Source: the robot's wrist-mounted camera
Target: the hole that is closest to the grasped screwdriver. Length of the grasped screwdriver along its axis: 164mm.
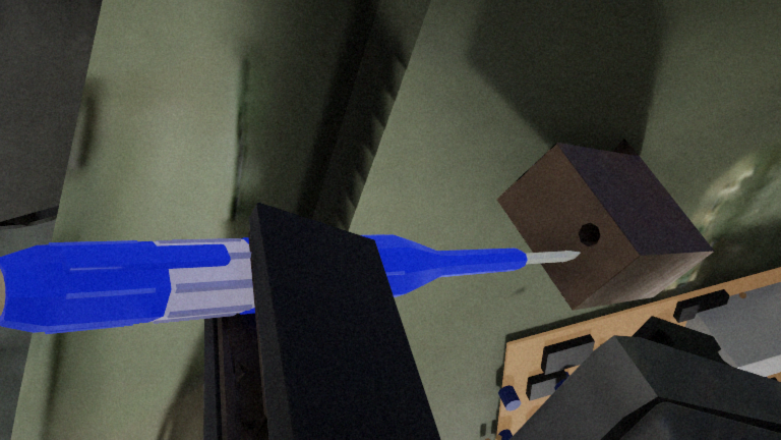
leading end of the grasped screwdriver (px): (577, 255)
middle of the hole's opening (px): (589, 234)
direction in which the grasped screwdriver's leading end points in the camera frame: [0.71, -0.01, 0.70]
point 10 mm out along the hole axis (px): (573, 234)
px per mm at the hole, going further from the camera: 3.2
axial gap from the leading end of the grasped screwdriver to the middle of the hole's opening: 1.5 mm
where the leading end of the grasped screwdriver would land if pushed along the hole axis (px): (580, 255)
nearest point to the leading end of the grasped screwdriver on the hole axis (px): (587, 234)
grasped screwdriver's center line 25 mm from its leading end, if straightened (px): (534, 257)
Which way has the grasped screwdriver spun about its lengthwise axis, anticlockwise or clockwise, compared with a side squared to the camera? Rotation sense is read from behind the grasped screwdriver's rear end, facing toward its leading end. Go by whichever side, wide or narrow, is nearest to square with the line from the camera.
anticlockwise
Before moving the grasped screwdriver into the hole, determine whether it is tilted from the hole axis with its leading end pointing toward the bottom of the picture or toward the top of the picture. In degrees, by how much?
0 degrees
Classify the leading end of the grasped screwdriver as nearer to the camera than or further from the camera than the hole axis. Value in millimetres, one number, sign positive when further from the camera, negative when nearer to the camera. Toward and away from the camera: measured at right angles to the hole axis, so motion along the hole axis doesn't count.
+3.1
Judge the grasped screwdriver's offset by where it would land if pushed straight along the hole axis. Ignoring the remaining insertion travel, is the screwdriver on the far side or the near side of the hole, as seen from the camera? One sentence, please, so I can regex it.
It is on the far side.
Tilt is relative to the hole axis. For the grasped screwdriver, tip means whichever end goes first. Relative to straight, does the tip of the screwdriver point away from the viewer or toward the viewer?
toward
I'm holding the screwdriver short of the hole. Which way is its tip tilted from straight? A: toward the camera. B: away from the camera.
A
